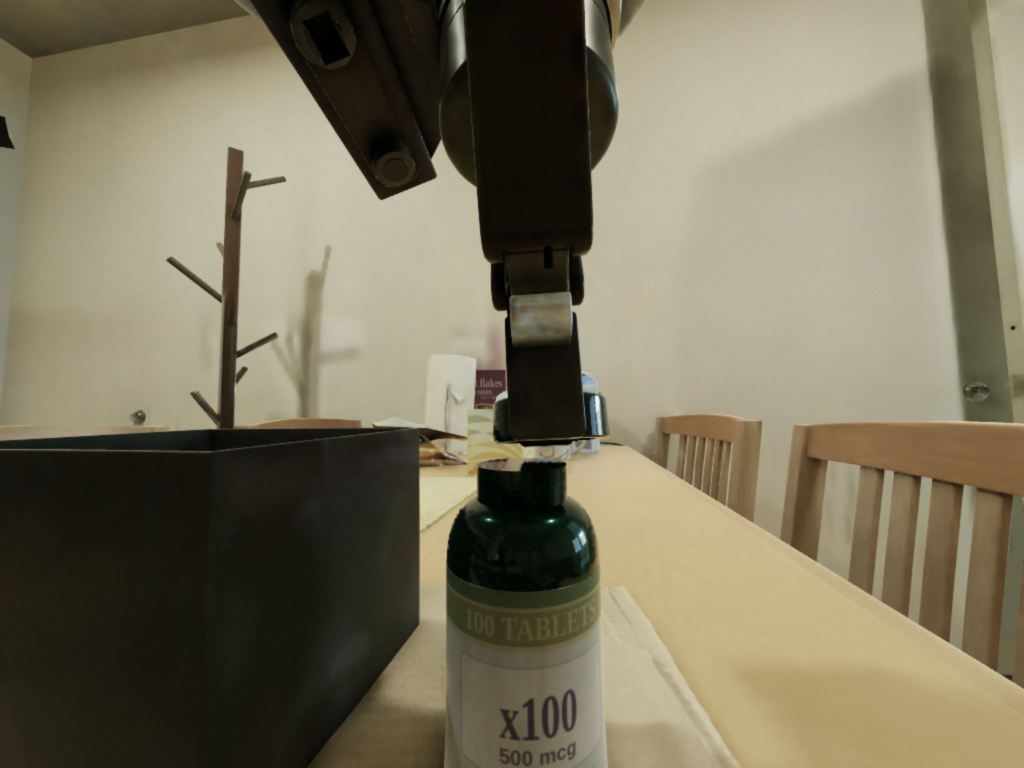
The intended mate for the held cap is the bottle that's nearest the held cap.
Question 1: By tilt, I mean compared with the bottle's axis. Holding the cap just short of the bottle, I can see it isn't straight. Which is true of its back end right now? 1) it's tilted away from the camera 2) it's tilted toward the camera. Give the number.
1

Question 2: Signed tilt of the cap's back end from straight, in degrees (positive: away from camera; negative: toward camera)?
+7°

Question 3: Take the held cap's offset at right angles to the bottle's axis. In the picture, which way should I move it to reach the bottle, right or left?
left

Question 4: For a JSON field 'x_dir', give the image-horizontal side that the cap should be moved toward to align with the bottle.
left

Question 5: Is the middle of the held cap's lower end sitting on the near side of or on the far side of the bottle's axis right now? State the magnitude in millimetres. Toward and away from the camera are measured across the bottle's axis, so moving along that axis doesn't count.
Can't tell exactly from this view: somewhere between 4.0 mm to the near side and 6.0 mm to the far side. I'd look again from closer, or from another side.

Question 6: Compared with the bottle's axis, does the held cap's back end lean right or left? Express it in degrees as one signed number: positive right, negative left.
-2

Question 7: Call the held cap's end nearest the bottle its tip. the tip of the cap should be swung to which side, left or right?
left

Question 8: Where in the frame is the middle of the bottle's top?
(521, 463)

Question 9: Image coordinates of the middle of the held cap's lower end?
(551, 440)

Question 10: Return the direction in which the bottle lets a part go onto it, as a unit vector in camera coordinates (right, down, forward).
[0.01, 1.00, -0.07]

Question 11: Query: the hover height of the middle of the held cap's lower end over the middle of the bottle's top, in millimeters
7.6 mm

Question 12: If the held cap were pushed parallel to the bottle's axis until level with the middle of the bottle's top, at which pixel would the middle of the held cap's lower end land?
(551, 463)
